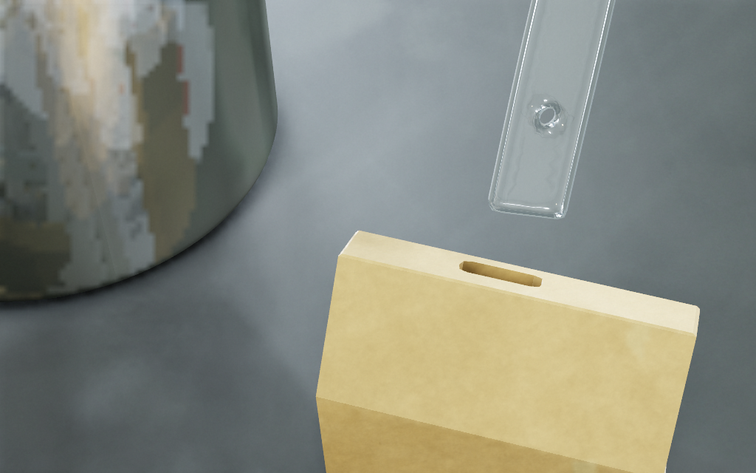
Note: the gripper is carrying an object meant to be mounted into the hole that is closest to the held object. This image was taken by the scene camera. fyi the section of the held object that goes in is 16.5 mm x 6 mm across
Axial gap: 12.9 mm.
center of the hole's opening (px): x=501, y=273
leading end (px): x=525, y=215
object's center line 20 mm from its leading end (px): x=545, y=116
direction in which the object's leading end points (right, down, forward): [-0.17, 0.95, 0.26]
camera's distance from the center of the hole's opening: 35.8 cm
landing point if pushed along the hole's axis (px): x=513, y=275

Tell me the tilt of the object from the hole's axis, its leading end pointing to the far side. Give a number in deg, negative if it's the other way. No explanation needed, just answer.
-5

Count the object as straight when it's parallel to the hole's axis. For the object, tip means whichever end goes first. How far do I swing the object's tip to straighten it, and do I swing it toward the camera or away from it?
5°, away from the camera

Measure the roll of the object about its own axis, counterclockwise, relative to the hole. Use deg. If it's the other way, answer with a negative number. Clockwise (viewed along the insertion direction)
23

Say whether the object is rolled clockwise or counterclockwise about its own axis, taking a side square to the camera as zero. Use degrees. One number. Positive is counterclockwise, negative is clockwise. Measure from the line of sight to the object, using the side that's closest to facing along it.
19

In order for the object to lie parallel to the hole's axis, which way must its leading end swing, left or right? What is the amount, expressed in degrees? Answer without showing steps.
0°

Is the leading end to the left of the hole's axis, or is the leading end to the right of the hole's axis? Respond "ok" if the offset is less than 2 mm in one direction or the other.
right

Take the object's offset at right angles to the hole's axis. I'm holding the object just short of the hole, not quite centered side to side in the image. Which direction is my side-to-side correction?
Leftward.
